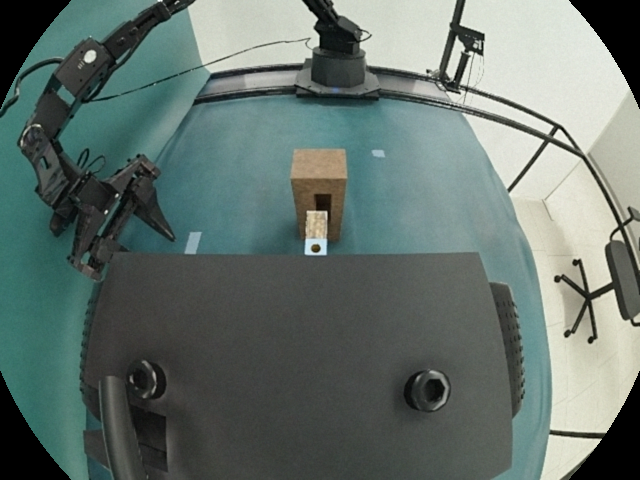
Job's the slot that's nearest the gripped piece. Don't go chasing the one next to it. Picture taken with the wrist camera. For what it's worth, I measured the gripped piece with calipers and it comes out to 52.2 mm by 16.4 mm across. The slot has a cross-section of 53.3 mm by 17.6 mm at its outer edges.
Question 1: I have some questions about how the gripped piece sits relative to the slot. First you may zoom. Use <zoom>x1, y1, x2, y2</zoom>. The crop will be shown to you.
<zoom>250, 140, 380, 270</zoom>
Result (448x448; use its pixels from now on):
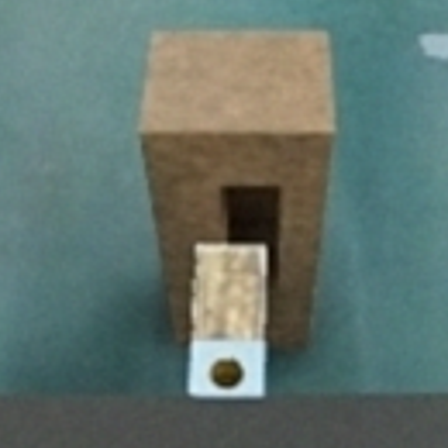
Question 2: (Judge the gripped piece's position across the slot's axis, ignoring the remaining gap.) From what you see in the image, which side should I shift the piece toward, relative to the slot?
The right
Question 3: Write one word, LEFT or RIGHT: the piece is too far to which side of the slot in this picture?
LEFT
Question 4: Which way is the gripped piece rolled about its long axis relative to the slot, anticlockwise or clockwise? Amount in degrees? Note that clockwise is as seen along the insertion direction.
clockwise, 1°
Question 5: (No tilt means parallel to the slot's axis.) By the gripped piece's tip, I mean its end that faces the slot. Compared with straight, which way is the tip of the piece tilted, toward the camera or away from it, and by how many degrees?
Toward the camera, 2°
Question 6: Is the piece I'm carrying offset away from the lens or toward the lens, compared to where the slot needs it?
It's offset toward the lens.
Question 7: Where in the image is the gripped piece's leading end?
(231, 298)
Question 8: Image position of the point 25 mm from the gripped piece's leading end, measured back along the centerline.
(228, 381)
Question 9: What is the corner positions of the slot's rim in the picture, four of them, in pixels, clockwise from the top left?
(219, 184), (283, 185), (278, 289), (224, 288)
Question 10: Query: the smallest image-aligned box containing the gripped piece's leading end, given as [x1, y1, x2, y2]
[197, 246, 263, 340]
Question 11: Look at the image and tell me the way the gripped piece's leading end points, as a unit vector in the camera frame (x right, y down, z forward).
[0.02, -0.90, 0.44]
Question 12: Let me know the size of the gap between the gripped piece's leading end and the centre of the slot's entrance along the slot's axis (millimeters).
25 mm
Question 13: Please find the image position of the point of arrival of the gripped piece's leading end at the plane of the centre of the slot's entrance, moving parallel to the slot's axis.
(233, 224)
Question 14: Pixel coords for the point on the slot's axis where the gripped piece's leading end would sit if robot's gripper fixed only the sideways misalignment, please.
(250, 314)
